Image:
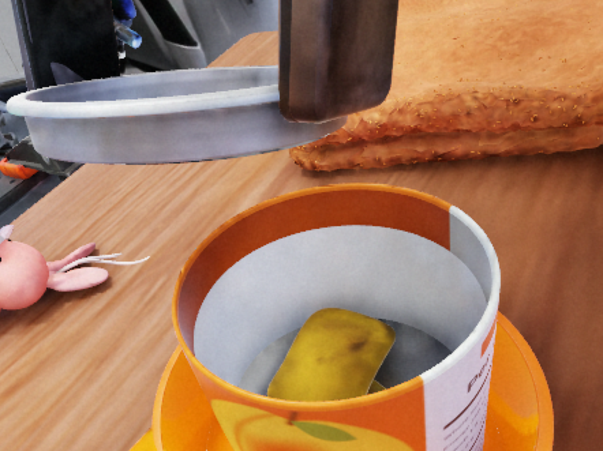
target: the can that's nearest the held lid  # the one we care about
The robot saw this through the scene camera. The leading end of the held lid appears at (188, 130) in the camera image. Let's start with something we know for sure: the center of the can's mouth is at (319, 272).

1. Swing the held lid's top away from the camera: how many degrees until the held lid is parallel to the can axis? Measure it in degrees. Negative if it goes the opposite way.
-14.8

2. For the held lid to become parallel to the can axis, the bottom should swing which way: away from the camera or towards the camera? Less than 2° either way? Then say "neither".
Away

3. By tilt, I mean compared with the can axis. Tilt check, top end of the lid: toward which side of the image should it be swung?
Left

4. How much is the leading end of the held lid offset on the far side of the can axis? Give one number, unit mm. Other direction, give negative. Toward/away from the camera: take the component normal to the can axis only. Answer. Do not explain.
17

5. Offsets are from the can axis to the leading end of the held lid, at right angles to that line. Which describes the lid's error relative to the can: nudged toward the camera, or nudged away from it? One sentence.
It's nudged away from the camera.

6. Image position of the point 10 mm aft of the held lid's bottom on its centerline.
(184, 77)

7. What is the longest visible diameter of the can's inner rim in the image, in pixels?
320 px

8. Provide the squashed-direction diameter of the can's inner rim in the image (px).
210 px

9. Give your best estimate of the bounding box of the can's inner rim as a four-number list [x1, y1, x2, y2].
[176, 186, 492, 400]

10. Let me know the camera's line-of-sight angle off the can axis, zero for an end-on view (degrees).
48.2°

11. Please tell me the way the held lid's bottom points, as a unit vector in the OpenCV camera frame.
[0.07, 0.90, 0.43]

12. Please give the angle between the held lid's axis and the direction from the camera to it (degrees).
80.4°

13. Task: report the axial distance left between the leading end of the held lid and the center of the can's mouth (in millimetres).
30 mm

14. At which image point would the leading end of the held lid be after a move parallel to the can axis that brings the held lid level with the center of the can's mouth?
(228, 246)
